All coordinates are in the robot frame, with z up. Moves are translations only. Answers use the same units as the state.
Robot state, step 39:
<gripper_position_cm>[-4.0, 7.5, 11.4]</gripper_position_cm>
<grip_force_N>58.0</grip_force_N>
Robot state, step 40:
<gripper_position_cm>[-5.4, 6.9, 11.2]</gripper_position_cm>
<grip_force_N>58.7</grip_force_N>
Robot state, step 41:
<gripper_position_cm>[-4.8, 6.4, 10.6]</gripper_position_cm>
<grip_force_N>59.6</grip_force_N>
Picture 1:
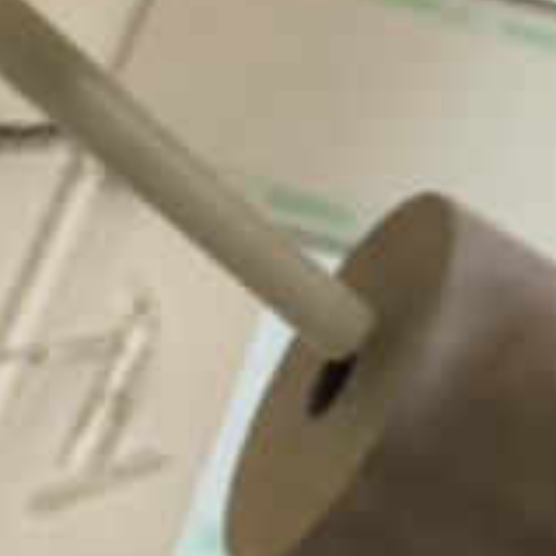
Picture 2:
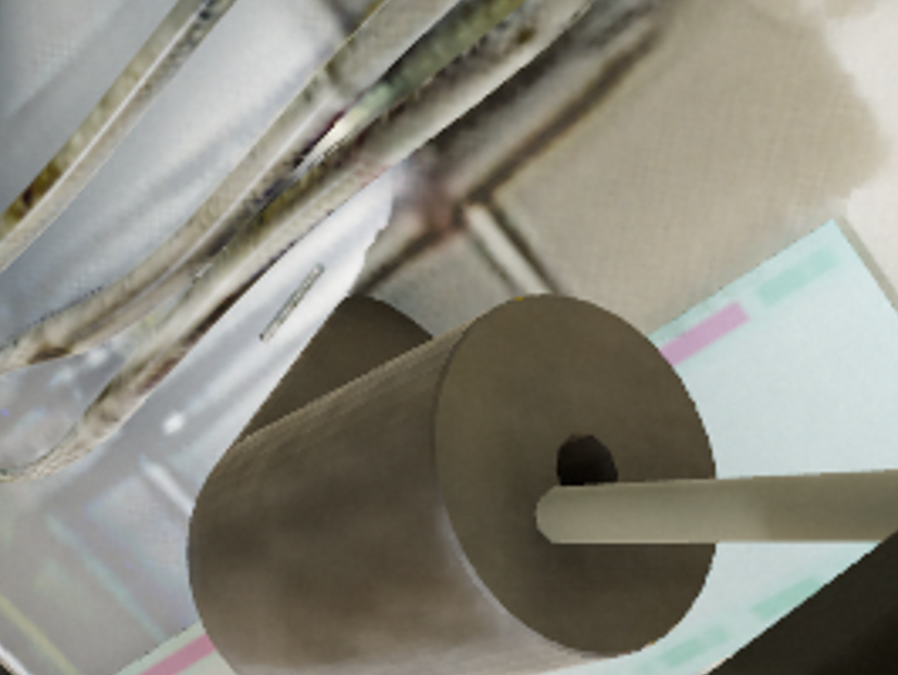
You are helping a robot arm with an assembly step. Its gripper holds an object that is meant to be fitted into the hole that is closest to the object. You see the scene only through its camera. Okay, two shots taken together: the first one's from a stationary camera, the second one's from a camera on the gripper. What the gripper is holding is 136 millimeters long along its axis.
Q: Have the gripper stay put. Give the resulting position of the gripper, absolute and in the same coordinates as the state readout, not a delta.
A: [-4.8, 6.4, 10.6]
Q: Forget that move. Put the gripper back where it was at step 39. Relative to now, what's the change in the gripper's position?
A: [0.8, 1.1, 0.8]
